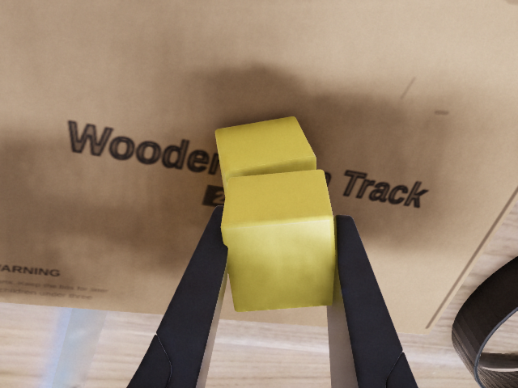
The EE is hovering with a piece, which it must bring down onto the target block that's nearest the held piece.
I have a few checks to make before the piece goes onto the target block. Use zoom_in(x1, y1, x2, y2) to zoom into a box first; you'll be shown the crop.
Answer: zoom_in(170, 90, 370, 290)
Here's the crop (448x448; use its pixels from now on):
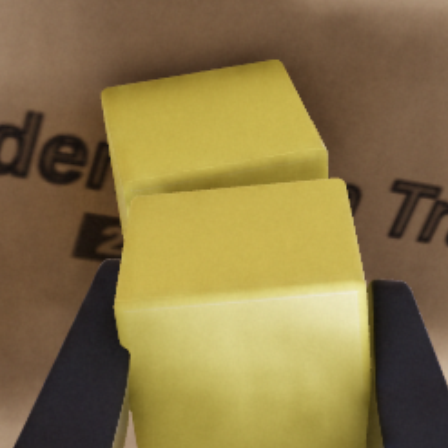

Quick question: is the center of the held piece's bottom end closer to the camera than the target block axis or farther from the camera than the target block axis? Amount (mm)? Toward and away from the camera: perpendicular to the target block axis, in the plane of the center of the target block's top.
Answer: 0.4 mm closer

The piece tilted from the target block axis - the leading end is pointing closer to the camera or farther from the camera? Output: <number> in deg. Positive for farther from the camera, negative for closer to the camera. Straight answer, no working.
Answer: 11

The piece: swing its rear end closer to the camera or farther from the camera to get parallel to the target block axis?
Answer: farther

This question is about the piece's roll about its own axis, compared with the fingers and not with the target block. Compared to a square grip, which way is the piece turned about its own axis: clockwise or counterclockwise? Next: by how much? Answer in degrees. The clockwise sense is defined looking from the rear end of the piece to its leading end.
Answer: 11° counterclockwise

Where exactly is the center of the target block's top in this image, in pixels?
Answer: (234, 251)

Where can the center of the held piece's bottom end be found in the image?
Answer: (246, 277)

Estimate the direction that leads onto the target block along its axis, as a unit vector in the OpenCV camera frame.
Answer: [-0.18, -0.57, 0.80]

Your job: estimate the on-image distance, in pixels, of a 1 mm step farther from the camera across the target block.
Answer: 6.2

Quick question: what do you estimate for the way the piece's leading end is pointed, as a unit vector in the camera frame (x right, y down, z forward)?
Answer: [0.02, -0.46, 0.89]

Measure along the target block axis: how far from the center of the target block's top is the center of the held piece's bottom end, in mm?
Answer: 6.3 mm

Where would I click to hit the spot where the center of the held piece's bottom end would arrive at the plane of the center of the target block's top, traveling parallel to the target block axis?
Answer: (235, 248)
